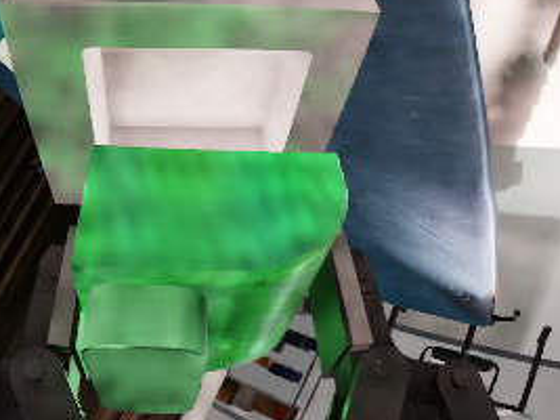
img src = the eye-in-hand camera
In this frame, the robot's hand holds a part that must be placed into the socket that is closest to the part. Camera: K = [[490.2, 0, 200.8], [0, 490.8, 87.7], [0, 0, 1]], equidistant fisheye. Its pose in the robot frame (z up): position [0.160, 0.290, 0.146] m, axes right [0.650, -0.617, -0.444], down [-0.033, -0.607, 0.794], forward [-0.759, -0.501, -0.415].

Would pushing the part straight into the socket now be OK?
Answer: No. Tilt the part's back end 8 degrees farther from the camera, pivoting on its leading end. Shift the part 2.9 mm left and 4.1 mm closer to the camera. Then guide it straight in.
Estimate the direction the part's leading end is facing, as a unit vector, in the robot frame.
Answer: [-0.58, 0.00, -0.82]
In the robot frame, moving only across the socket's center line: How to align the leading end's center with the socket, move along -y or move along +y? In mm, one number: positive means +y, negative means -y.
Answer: 5.0
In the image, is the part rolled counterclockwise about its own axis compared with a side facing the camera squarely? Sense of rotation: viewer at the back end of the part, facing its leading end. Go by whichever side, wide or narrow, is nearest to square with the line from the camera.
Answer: No
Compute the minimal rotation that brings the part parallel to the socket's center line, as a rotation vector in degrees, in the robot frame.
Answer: [6, -4, -4]
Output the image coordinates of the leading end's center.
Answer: (206,225)
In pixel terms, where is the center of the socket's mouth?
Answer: (192,129)
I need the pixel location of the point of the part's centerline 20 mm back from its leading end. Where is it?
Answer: (208,285)
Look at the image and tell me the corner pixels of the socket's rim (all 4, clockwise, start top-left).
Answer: (81,46), (314,51), (271,186), (103,185)
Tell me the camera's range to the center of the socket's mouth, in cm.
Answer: 16.0 cm
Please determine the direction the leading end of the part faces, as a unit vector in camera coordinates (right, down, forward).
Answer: [-0.02, -0.63, 0.77]
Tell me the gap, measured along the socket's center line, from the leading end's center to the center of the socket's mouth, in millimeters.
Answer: 33.0
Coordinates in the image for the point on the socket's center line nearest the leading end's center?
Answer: (196,219)
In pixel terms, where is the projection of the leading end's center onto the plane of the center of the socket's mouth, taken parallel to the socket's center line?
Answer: (202,136)
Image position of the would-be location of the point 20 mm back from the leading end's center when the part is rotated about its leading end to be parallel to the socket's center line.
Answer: (209,289)
